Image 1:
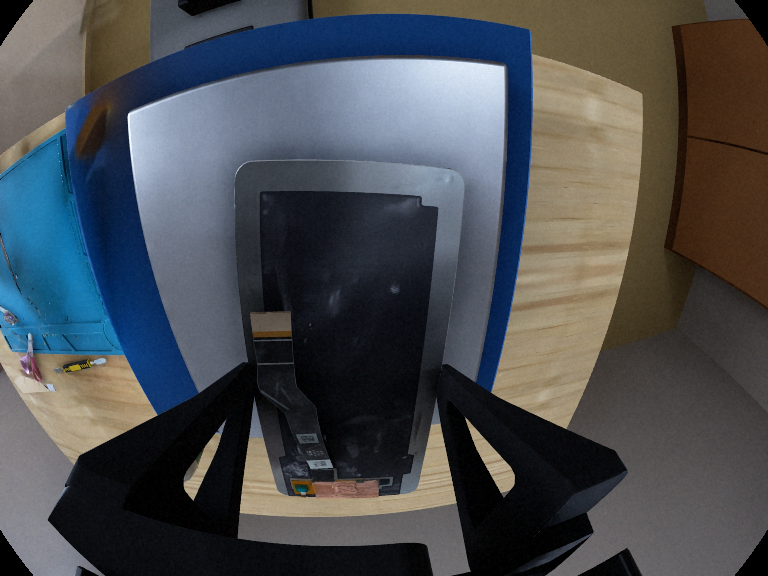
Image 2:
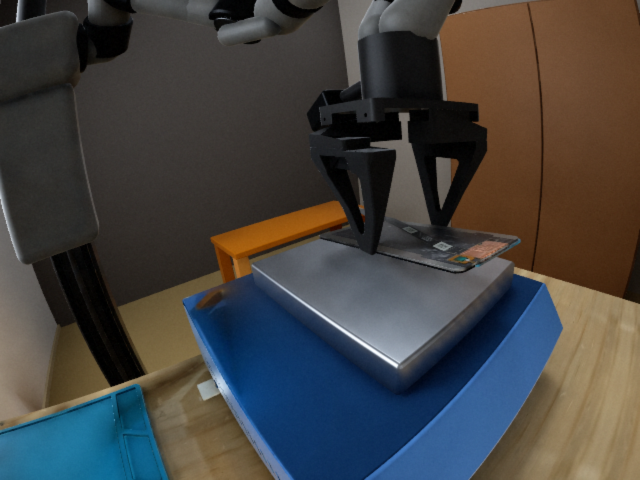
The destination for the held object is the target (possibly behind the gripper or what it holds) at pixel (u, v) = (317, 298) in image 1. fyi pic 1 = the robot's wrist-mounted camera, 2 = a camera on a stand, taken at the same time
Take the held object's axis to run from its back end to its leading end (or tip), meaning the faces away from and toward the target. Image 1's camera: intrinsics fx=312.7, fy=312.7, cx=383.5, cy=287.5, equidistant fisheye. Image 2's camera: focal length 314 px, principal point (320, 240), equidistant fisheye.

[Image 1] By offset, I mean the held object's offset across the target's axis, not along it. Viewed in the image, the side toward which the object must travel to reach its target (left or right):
Left

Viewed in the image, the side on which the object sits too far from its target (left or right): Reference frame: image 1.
Right

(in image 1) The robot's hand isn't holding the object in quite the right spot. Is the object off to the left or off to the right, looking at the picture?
It's off to the right.

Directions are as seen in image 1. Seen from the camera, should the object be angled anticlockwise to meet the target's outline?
Yes

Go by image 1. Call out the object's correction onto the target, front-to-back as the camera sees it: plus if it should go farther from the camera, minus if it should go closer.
-21.8 mm

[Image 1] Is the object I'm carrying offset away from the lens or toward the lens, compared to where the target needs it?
It's offset away from the lens.

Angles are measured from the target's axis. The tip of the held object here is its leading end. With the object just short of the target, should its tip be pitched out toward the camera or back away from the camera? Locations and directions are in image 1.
Out toward the camera

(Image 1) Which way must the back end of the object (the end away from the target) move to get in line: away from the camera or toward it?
Away from the camera
